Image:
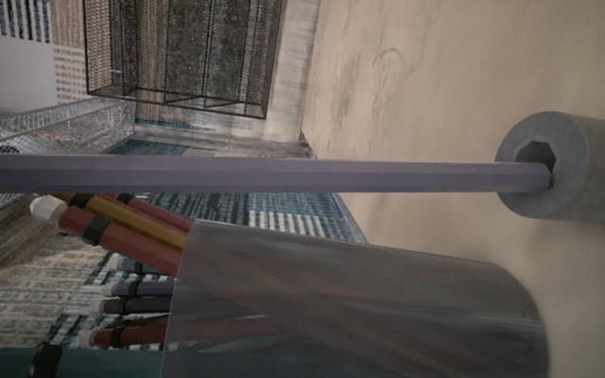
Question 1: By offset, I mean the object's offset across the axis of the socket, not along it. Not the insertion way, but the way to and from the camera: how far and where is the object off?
4.1 mm too close to the camera
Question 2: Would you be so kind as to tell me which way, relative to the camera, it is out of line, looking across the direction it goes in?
Toward the camera
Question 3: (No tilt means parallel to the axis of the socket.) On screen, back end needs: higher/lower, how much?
Higher, 5°
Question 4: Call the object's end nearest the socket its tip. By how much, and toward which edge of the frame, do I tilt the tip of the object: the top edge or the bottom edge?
5° toward the bottom edge
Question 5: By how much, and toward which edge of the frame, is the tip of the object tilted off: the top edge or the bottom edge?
5° toward the top edge
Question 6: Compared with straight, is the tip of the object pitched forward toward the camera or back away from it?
The tip is pitched back away from the camera.
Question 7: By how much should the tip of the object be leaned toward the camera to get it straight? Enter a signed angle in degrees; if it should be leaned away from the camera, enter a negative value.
2°
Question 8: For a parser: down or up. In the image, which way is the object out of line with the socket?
down
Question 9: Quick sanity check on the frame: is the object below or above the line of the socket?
Below
